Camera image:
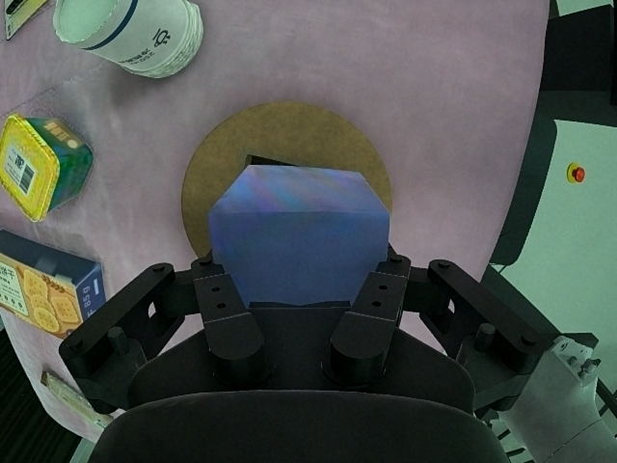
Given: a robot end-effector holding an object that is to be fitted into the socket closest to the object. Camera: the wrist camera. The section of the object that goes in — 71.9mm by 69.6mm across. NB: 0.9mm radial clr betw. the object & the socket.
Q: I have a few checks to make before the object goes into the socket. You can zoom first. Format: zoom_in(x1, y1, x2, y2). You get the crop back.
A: zoom_in(210, 100, 430, 320)
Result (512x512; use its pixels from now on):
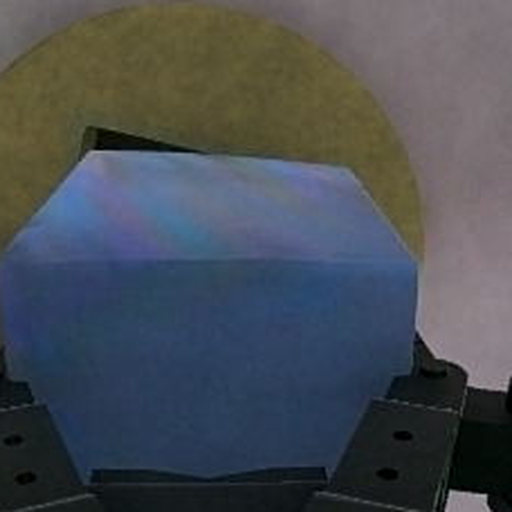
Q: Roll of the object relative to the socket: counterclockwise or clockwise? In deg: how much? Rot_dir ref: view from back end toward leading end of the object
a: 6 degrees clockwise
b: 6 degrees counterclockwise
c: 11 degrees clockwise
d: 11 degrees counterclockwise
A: d
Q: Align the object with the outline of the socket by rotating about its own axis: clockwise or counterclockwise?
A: clockwise
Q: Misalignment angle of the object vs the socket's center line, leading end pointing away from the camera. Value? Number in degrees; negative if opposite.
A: -1
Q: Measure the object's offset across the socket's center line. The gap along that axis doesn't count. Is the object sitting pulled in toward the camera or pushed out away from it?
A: Pulled in toward the camera, 5 mm.
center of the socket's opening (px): (173, 264)
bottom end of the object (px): (217, 286)
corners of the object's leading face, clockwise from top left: (87, 149), (357, 160), (330, 406), (94, 398)
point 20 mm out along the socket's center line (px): (168, 284)
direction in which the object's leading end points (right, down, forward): [-0.01, -0.37, 0.93]
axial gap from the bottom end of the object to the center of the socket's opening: 32 mm
